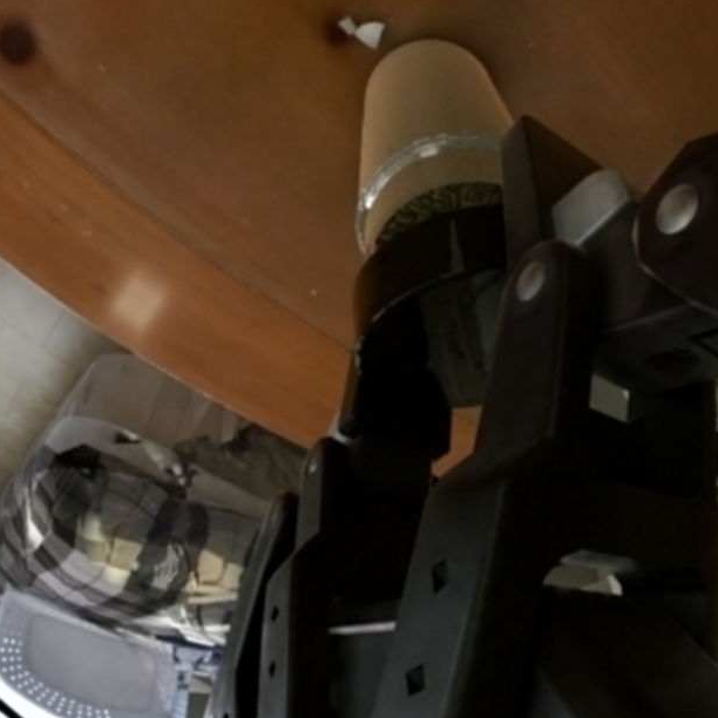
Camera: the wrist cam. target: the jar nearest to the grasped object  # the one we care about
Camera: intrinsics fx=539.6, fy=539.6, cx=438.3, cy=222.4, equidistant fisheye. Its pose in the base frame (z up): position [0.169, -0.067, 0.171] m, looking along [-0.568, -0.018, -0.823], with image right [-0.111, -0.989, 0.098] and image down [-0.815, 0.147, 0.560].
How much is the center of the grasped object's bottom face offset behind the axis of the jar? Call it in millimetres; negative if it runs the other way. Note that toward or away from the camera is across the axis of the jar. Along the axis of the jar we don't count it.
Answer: -0.2
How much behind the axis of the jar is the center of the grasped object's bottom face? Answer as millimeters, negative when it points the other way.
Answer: -0.2
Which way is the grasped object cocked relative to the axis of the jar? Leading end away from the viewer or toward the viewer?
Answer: Toward
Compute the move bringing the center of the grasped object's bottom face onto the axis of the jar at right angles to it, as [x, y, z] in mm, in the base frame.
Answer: [-0.2, 0.3, 0.0]
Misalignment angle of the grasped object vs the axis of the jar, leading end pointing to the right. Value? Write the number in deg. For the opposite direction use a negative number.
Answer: -1.2
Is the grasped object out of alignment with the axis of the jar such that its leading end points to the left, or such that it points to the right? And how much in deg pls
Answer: 1.2 degrees left
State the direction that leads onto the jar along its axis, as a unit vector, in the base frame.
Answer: [0.00, 0.00, -1.00]
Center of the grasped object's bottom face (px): (474, 293)
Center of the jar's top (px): (465, 263)
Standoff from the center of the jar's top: 9.1 mm
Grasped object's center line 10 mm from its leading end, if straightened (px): (483, 332)
